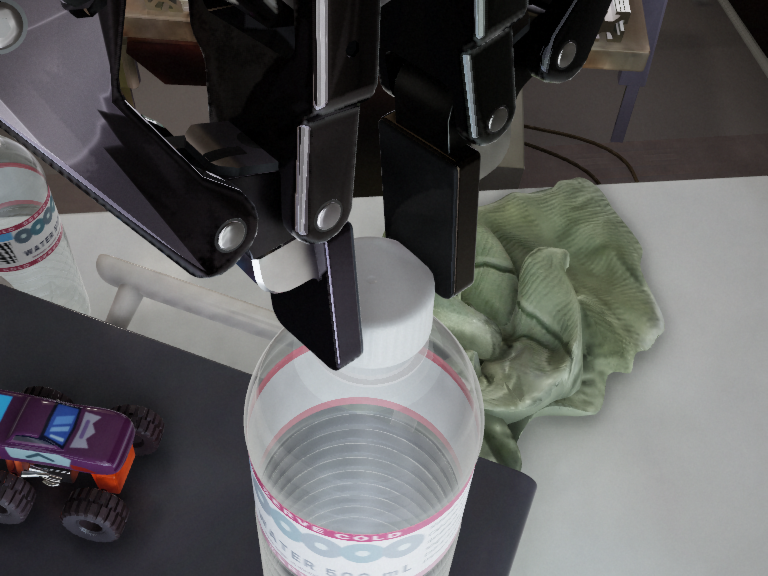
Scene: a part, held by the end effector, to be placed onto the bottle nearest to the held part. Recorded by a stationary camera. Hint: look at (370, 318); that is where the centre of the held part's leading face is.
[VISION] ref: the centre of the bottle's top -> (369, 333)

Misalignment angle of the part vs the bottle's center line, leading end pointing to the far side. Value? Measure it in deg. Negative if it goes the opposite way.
-1

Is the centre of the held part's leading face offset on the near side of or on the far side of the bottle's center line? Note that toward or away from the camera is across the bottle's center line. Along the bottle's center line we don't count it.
Near side

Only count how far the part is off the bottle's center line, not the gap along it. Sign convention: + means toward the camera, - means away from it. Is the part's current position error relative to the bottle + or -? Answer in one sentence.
The error is +.
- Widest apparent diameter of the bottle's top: 120 px
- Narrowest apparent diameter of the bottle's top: 95 px
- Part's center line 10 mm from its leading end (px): (371, 288)
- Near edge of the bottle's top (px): (366, 383)
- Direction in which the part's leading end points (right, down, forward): [-0.04, 0.66, 0.75]
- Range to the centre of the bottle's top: 21.6 cm
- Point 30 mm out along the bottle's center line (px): (373, 247)
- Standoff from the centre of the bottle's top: 14.9 mm
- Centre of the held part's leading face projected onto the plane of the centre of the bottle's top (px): (368, 357)
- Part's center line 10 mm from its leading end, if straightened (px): (371, 288)
